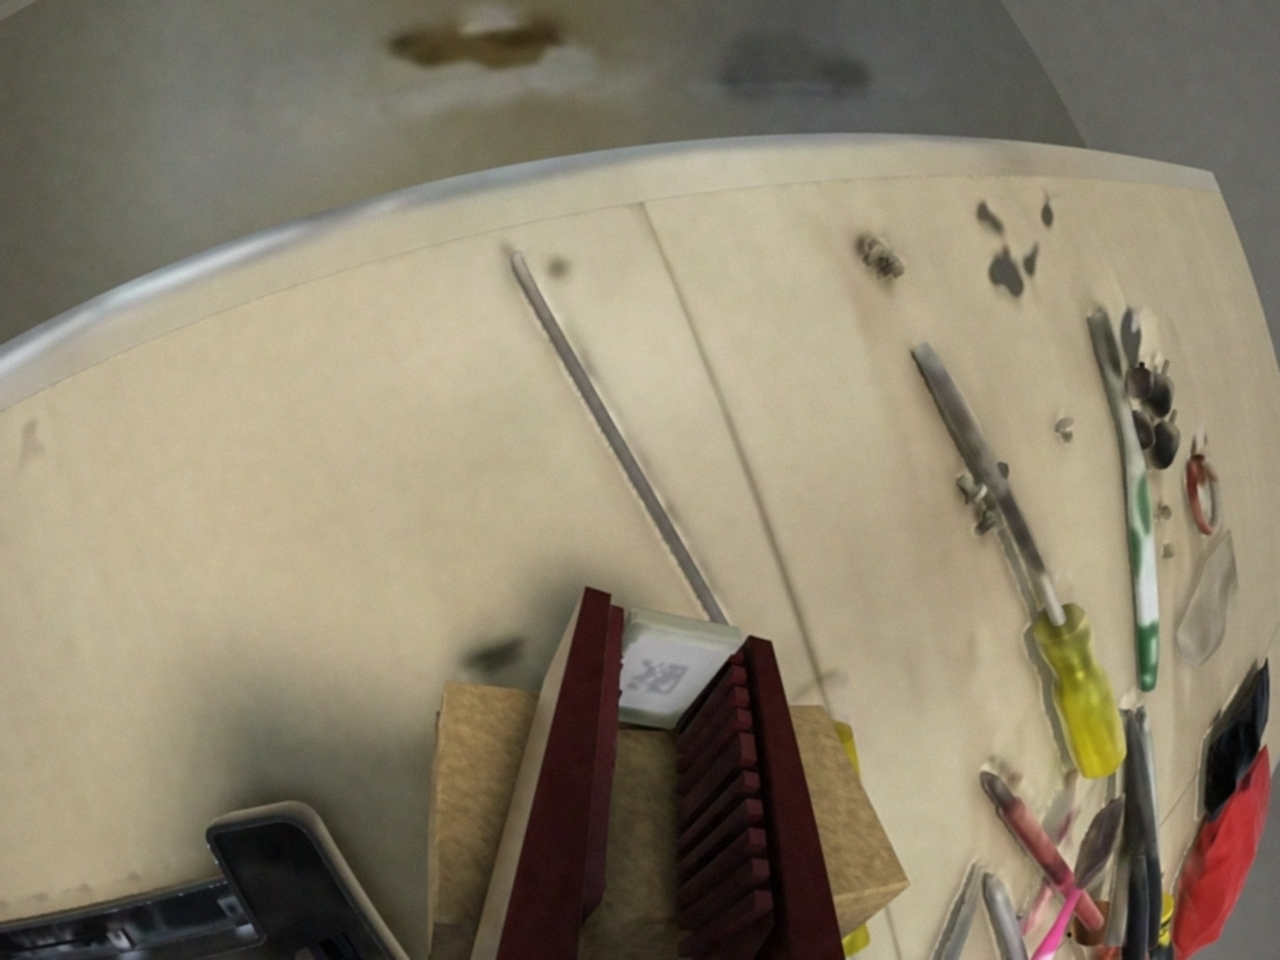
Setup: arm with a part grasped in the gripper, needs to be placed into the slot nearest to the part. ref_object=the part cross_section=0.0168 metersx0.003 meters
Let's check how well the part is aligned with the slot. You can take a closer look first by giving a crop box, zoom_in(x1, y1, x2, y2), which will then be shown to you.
zoom_in(490, 540, 740, 790)
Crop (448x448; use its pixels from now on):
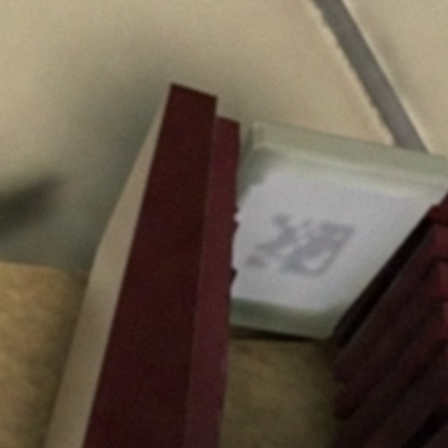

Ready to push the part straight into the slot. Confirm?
Not yet. Swing the part's back end 7 degrees left and 8 degrees away from the camera, pivoting on its leading end. Turn it 4 degrees counterclockwise, as seen from its back end. Move the part 1 mm away from the camera. Then push it straight in.

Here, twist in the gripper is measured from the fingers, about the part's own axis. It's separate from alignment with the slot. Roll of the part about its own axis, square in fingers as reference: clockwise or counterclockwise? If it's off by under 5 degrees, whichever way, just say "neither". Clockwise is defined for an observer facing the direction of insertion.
Counterclockwise

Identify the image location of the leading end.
(243, 315)

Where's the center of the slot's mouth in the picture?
(238, 325)

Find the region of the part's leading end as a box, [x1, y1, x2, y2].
[156, 287, 328, 341]

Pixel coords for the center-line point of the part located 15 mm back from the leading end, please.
(305, 228)

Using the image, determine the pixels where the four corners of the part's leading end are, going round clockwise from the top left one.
(157, 287), (325, 315), (328, 341), (156, 314)

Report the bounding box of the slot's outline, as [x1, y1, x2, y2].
[146, 303, 329, 343]

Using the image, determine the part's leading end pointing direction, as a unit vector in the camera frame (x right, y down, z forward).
[-0.36, 0.75, 0.56]

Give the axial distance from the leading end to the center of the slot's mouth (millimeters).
2

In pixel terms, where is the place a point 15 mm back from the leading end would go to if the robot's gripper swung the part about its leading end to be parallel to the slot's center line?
(291, 202)

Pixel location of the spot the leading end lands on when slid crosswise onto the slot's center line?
(244, 310)

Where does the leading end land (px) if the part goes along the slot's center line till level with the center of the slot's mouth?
(237, 329)

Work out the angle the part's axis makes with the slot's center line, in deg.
11
